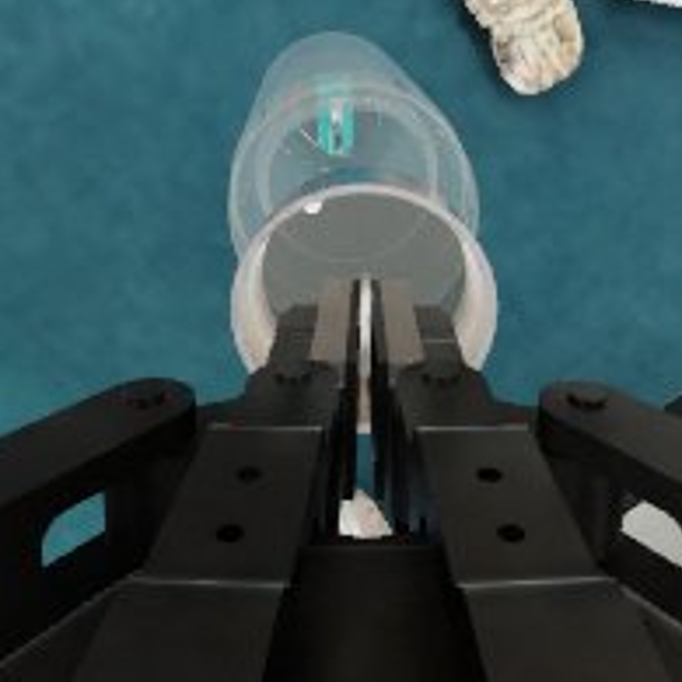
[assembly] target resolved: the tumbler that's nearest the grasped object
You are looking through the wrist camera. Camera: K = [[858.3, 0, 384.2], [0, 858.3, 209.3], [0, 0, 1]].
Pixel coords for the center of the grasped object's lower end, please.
(364, 274)

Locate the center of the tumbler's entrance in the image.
(356, 219)

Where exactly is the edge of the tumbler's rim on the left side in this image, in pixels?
(246, 241)

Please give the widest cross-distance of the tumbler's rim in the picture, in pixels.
222 px

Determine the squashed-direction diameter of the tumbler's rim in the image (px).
209 px

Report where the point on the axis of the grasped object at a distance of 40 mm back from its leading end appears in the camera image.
(364, 355)

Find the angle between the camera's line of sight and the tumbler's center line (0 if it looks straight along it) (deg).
17 deg

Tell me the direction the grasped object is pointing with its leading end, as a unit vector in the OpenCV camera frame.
[-0.03, -0.26, 0.96]

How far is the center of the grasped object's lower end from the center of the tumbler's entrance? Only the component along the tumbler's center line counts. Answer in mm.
Can't tell exactly at this size: about 19 to 41 mm. A closer look would settle it.

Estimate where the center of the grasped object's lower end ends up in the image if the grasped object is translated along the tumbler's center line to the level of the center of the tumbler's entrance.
(356, 233)

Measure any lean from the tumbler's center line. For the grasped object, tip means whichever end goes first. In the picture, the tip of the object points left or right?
right

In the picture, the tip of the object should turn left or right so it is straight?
left

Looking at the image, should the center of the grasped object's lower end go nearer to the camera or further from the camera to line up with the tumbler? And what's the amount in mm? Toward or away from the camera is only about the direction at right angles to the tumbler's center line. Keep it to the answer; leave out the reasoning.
Nearer, 3.5 mm

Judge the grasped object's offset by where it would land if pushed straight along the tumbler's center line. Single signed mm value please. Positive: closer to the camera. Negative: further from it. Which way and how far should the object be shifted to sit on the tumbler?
3.5

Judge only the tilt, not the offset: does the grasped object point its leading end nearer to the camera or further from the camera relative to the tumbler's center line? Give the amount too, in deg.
Further, 1 deg

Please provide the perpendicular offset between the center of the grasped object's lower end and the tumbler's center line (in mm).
3.5 mm
